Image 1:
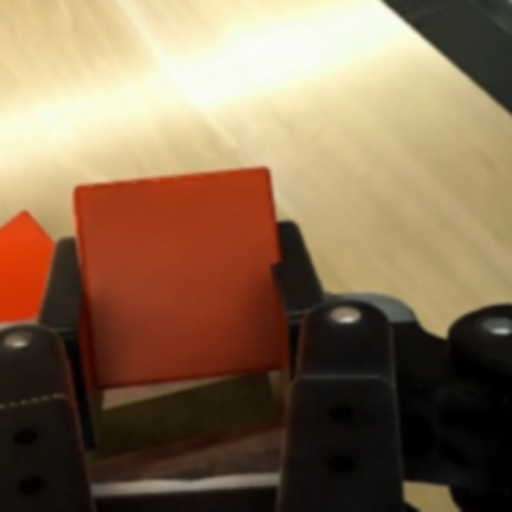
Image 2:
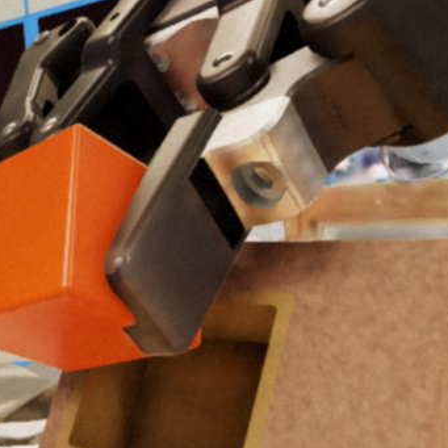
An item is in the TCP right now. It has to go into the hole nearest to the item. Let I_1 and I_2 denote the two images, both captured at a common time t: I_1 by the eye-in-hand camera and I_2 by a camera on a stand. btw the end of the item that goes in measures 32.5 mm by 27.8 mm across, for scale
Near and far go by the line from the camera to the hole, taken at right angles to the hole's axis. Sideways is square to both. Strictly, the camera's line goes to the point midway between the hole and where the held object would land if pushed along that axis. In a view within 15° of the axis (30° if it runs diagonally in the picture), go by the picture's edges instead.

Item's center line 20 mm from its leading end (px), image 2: [58, 258]

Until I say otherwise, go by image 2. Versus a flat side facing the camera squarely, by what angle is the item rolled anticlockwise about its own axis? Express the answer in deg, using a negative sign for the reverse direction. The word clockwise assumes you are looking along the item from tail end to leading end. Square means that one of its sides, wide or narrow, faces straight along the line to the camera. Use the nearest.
30
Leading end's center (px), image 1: [185, 372]

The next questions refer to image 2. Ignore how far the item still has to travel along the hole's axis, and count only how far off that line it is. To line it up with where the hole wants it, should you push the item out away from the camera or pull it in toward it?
Pull in

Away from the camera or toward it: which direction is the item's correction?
Toward the camera.
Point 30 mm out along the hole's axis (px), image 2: [78, 316]
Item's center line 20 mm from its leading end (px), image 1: [171, 255]
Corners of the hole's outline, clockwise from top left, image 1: [88, 413], [267, 369], [276, 417], [64, 468]

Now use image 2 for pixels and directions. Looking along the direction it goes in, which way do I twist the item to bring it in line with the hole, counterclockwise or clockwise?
Twist it 11° clockwise.

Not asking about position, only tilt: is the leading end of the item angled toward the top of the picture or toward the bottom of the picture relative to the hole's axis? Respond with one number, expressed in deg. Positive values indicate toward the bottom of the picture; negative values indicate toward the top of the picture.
-11

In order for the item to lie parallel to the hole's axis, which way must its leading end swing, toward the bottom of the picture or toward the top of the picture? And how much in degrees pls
11 degrees down

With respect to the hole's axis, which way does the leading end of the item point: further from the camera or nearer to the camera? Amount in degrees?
4 degrees nearer

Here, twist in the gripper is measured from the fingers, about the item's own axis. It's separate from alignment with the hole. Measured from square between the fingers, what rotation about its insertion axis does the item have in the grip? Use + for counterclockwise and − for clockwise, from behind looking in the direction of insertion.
8°

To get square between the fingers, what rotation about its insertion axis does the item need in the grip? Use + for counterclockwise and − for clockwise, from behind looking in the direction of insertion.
-8°
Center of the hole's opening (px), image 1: [173, 415]
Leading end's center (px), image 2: [134, 292]
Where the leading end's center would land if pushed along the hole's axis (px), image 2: [160, 314]
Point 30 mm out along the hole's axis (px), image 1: [130, 258]
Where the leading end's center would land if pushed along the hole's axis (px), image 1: [201, 430]
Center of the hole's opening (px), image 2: [166, 379]
